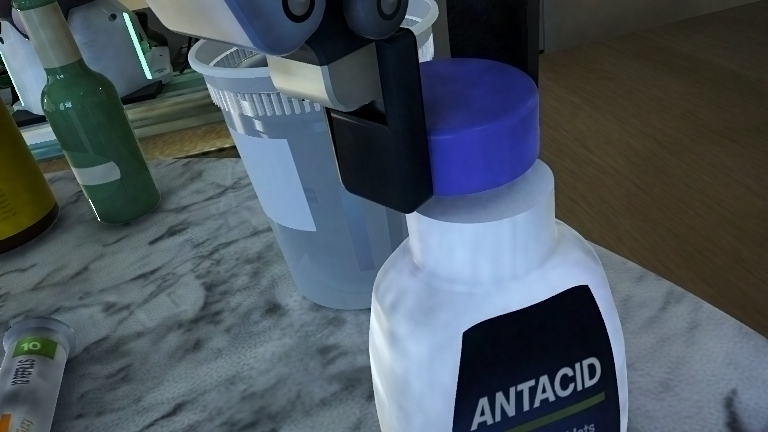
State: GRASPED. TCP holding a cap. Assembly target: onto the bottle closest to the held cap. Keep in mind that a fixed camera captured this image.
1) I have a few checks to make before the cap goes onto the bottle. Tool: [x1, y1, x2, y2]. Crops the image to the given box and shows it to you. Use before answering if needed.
[320, 0, 670, 350]
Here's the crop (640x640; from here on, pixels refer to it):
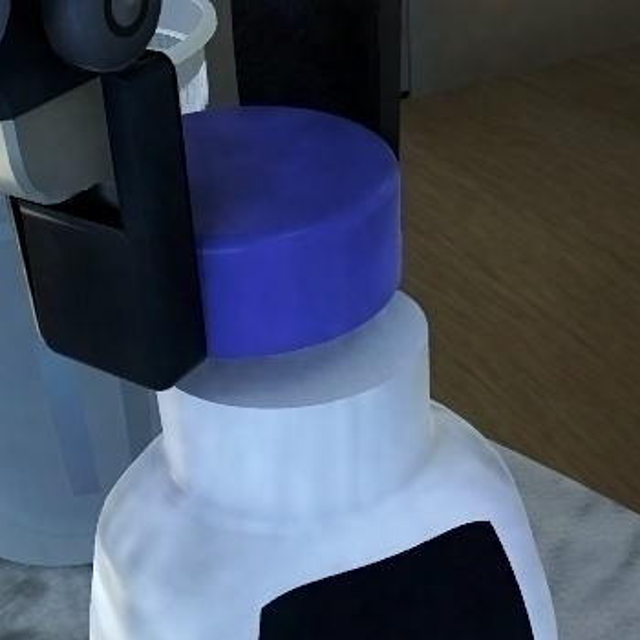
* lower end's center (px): [240, 273]
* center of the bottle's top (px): [285, 330]
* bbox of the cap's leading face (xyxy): [87, 202, 401, 361]
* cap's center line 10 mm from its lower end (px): [236, 203]
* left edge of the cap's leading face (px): [87, 285]
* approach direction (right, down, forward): [0.17, 0.83, 0.52]
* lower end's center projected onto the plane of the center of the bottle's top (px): [246, 321]

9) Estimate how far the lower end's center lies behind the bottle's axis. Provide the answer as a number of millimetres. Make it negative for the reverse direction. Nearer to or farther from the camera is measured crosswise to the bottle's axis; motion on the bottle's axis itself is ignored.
4

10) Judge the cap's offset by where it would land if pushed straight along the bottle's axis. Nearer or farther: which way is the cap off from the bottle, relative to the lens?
Farther

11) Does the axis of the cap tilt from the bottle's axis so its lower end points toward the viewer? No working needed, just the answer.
no

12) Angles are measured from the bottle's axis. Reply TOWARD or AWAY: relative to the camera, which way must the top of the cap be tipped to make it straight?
AWAY

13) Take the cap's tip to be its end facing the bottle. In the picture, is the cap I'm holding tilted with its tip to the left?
Yes
